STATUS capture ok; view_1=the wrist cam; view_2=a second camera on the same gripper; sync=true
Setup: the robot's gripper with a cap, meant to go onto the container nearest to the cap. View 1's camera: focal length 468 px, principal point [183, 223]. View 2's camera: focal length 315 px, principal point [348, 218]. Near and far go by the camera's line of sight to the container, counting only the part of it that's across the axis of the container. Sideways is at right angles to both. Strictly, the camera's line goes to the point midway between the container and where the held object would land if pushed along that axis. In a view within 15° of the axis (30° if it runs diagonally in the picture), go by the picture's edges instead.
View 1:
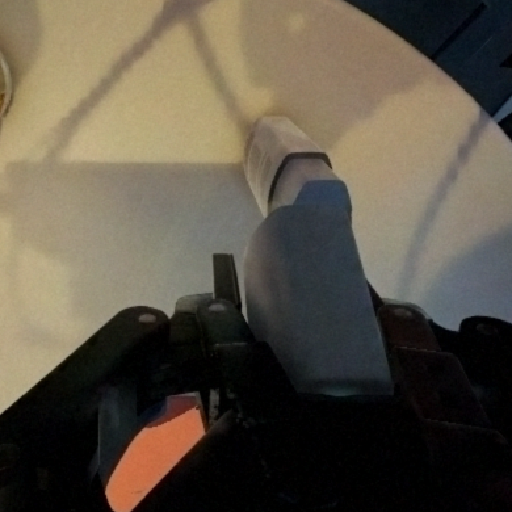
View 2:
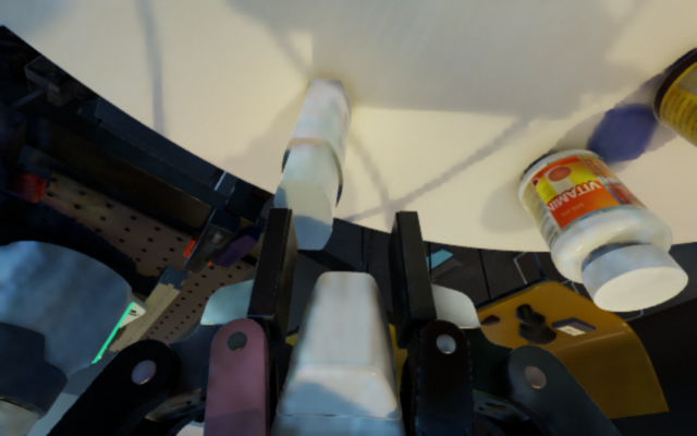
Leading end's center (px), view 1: [294, 254]
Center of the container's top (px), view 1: [318, 230]
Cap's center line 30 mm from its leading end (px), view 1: [312, 356]
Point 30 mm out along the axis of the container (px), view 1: [344, 270]
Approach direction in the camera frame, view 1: [-0.02, -0.42, 0.91]
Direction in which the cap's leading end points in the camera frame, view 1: [-0.01, -0.80, 0.60]
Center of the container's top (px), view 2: [303, 218]
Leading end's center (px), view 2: [345, 332]
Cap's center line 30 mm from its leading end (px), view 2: [340, 405]
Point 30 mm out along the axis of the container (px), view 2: [290, 277]
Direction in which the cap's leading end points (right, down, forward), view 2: [0.03, -0.26, 0.97]
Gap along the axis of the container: 42.1 mm
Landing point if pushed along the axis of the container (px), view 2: [351, 242]
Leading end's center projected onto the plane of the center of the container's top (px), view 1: [268, 198]

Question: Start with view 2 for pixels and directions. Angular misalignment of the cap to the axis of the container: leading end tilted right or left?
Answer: Right

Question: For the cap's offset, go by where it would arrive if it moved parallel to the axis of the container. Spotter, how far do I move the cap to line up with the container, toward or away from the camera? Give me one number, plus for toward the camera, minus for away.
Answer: +10.4 mm

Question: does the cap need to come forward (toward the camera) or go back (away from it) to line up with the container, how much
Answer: forward, 10.4 mm

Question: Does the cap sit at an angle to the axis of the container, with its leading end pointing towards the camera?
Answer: No

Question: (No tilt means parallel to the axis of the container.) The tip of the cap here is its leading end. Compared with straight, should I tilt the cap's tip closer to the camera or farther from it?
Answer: Closer to the camera.

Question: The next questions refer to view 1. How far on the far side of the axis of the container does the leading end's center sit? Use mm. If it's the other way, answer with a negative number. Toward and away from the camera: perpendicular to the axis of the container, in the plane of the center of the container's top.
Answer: -21.4

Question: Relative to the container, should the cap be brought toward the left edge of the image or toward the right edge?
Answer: It should be brought toward the right edge.

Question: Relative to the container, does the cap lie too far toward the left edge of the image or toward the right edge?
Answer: It lies too far toward the left edge.
